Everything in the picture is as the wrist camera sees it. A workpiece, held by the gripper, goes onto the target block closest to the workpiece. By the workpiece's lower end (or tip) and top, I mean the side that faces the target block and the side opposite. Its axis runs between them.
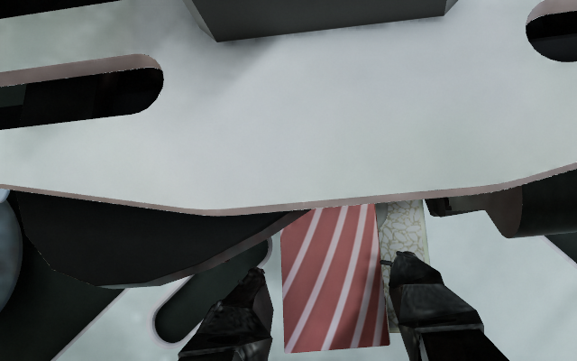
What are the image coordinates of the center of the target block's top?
x=359, y=207
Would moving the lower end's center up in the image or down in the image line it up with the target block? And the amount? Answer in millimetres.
Up, 1.4 mm
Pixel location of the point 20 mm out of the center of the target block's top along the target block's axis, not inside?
x=354, y=191
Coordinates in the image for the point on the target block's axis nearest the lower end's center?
x=358, y=201
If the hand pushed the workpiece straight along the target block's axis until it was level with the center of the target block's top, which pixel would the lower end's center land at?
x=334, y=212
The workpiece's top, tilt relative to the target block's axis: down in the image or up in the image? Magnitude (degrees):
Up, 5°
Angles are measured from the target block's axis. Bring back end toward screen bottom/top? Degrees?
Toward screen bottom, 5°
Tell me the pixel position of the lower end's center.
x=331, y=207
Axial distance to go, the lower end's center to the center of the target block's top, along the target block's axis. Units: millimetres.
Can't tell exactly when looking along the axis: probably 0 to 11 mm. A side view would help.
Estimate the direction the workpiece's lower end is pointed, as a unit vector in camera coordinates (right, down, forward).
[0.20, 0.33, 0.92]
